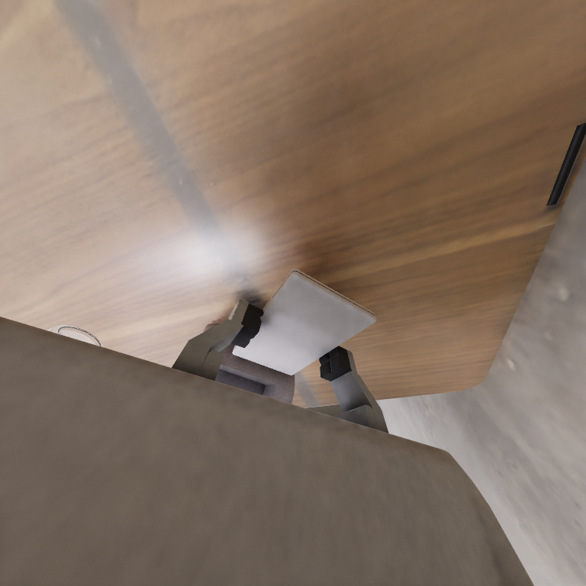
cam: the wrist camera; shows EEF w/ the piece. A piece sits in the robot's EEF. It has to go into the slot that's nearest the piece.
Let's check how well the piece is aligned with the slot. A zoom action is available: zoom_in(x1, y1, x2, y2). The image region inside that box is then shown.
zoom_in(120, 250, 350, 480)
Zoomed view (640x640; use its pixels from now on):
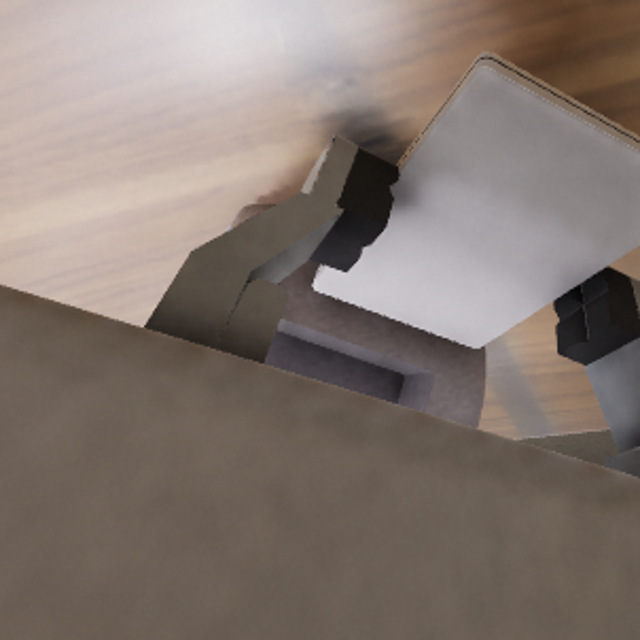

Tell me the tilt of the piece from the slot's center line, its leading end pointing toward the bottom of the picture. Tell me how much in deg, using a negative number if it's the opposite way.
+17

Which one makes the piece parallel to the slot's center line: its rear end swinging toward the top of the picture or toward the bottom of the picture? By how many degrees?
down, 17 degrees
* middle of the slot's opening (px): (334, 362)
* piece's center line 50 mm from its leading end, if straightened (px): (476, 280)

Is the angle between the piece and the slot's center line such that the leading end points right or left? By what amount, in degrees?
left, 10 degrees

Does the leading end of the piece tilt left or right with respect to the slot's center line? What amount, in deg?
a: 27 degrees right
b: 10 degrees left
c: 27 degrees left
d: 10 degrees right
b

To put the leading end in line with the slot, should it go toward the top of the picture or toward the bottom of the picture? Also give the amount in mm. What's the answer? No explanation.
down, 12.1 mm

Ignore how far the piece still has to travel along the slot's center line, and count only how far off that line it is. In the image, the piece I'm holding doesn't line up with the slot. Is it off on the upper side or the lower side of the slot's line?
upper
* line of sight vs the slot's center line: 11 degrees
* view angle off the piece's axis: 36 degrees

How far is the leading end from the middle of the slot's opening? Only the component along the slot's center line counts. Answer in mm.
Unclear from nearly end-on: roughly 7 to 23 mm. A look from the side would settle it.
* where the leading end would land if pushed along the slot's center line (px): (388, 316)
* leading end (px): (398, 312)

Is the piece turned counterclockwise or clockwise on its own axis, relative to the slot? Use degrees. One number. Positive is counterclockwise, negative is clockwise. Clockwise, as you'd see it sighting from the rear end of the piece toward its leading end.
+2

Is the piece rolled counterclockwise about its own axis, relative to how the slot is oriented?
yes
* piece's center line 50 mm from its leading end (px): (506, 218)
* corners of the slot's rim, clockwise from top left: (238, 303), (436, 373), (424, 417), (214, 349)
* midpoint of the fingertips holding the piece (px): (487, 225)
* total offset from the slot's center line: 18.4 mm
